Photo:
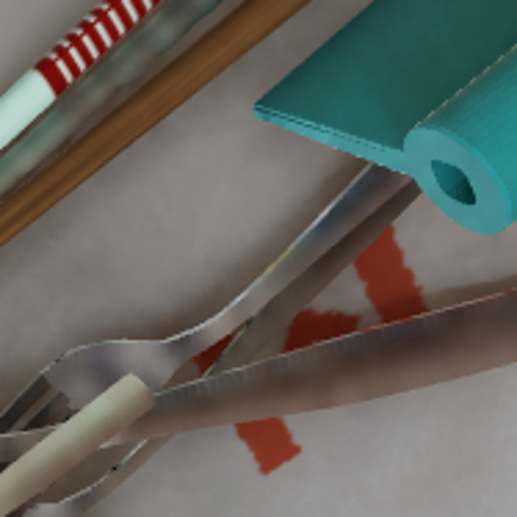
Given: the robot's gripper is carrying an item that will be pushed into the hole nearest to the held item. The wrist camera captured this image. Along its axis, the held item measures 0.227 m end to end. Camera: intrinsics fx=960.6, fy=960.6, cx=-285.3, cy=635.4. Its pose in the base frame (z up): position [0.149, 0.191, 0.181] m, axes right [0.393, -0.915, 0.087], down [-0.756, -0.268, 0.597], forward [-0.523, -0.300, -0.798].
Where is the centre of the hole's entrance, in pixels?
(453, 182)
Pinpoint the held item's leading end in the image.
(145, 386)
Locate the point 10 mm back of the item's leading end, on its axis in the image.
(85, 432)
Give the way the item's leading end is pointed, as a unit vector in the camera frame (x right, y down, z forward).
[0.72, -0.58, -0.37]
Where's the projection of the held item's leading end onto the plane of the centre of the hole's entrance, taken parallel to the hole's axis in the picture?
(453, 145)
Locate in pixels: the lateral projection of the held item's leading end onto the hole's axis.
(157, 409)
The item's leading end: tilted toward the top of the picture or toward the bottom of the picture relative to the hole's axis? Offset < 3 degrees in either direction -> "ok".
ok
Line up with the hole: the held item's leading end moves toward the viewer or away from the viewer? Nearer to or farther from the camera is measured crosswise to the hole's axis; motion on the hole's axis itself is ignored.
Away
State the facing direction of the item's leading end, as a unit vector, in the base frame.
[0.92, -0.39, 0.01]
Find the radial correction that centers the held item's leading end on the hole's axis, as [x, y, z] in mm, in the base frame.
[-2.8, -6.7, -3.4]
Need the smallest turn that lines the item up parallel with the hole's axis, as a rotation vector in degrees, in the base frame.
[0, 1, 0]
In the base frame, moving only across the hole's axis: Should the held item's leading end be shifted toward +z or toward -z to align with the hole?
-z
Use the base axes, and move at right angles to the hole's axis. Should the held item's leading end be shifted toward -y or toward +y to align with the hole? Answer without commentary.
-y
